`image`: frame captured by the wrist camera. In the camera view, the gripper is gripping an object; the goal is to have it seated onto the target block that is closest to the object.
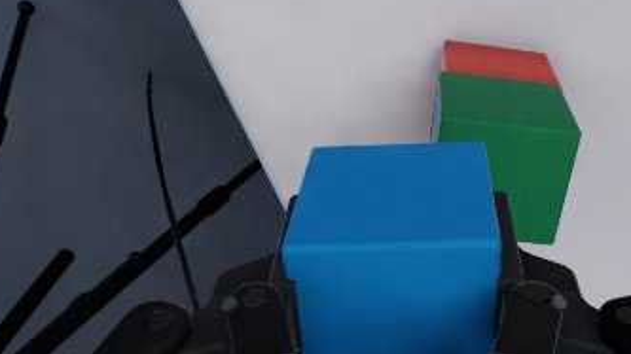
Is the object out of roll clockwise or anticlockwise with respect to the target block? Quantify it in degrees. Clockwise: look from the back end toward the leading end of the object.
Anticlockwise, 8.9°
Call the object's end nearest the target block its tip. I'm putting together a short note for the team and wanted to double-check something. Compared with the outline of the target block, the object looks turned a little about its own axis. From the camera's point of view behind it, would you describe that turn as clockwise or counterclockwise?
Counterclockwise
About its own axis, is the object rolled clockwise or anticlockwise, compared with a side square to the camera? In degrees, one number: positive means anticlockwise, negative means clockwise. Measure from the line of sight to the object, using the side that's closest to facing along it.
5.6
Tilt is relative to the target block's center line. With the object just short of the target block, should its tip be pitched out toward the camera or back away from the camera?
Back away from the camera
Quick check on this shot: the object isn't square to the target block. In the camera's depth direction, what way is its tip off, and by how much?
Toward the camera, 2.0°
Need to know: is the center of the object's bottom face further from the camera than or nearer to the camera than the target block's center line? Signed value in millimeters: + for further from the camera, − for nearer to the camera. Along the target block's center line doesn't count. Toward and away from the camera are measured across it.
-17
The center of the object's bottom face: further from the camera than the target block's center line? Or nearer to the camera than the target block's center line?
Nearer
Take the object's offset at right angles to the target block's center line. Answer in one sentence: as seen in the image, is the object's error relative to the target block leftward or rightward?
Its error is leftward.
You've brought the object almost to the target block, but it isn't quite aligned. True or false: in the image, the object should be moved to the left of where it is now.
False
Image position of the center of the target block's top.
(501, 185)
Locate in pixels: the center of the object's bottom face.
(402, 217)
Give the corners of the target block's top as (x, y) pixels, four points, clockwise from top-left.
(442, 116), (583, 132), (554, 247), (425, 234)
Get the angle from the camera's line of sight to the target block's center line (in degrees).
29.3°
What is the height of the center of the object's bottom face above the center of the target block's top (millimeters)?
45 mm
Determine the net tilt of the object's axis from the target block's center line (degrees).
2.0°
